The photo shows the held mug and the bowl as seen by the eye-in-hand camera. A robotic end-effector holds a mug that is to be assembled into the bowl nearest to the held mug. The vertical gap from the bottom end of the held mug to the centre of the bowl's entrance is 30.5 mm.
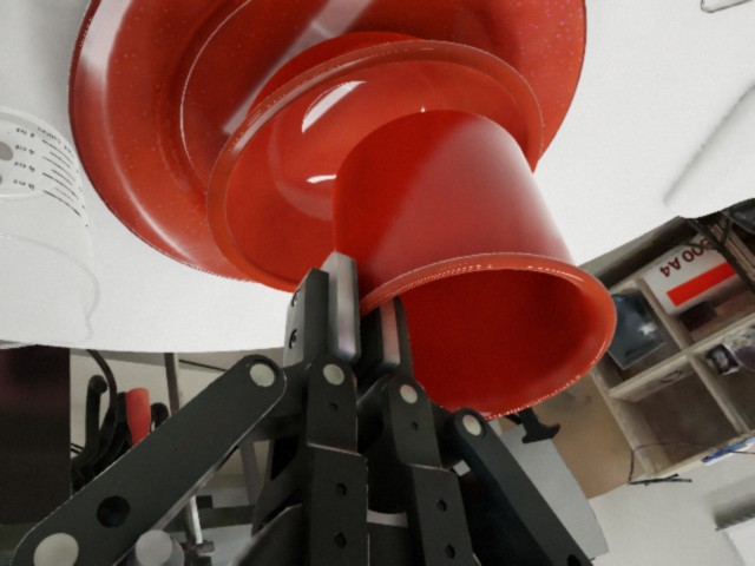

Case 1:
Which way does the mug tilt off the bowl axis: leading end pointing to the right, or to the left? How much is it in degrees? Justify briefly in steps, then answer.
Leading end at (428, 193)
50 mm back along its center line: (451, 284)
If it were straight, that would be at (475, 291)
The difference has a component of 20.1 px to the left
At about 2.82 px/mm, that's 20.1 / 2.82 = 7.1 mm
Its back end leans asin(7.1 / 50) = 8° that way, so its leading end points to the right
Answer: right, 8°

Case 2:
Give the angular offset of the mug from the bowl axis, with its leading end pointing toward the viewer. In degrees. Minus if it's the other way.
-11

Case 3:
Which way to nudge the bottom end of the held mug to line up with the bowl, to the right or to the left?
left

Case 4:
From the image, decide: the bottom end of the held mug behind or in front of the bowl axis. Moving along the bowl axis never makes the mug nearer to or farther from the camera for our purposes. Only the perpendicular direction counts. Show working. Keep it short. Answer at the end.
Leading end at (428, 193), bowl at (381, 199)
Gap along the axis ≈ 30.5 mm
Pushed straight in, it lands at (404, 143)
Its miss has a component of 41.3 px toward the viewer
Scale that way ≈ 1.44 px/mm
Offset = 41.3 / 1.44 = 28.7 mm
Answer: in front

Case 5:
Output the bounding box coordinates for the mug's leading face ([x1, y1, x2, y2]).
[332, 107, 523, 259]

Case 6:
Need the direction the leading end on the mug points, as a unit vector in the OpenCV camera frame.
[-0.10, -0.75, 0.65]
